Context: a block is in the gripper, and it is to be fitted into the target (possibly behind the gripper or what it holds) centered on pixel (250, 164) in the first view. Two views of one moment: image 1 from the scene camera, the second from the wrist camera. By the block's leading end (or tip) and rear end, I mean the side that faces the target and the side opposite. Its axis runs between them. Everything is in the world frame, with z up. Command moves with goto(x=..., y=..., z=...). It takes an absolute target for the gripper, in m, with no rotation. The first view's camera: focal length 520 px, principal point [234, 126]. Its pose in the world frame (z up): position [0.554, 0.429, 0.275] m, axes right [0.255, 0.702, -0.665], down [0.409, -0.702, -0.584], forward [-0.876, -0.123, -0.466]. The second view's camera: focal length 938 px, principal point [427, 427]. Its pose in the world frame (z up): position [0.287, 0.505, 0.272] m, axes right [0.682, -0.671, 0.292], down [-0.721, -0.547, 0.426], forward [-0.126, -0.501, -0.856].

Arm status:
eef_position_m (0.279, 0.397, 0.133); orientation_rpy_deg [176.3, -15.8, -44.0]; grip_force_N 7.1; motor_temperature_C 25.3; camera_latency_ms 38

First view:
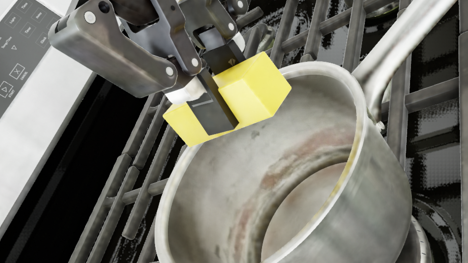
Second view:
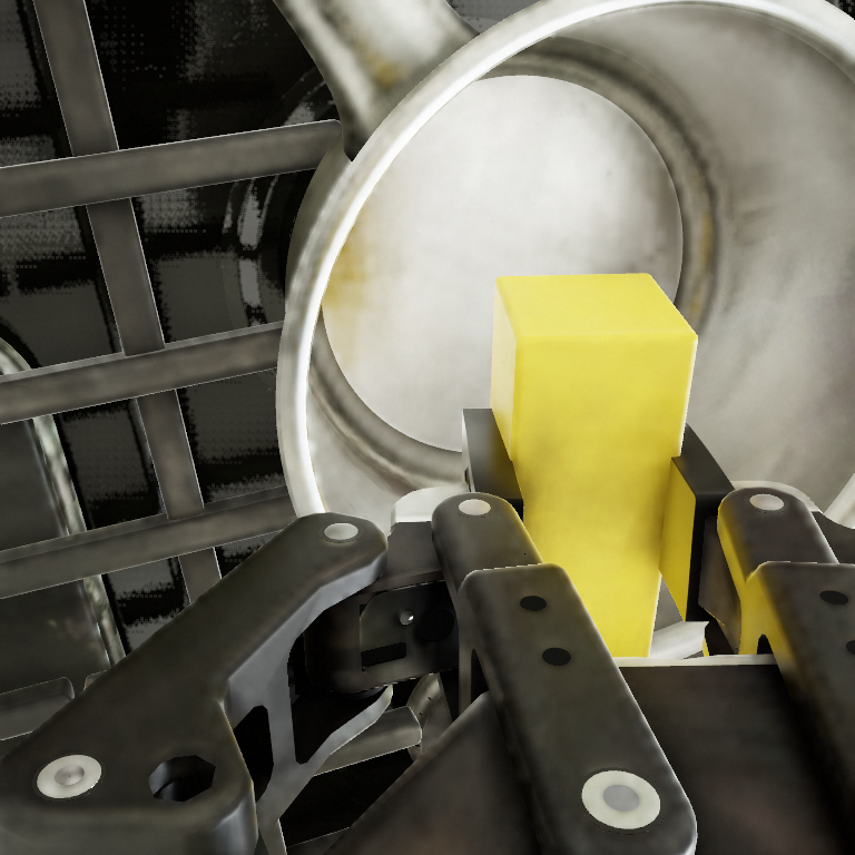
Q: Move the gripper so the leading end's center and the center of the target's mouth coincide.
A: goto(x=0.304, y=0.385, z=0.120)
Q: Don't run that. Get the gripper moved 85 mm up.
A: goto(x=0.279, y=0.397, z=0.218)
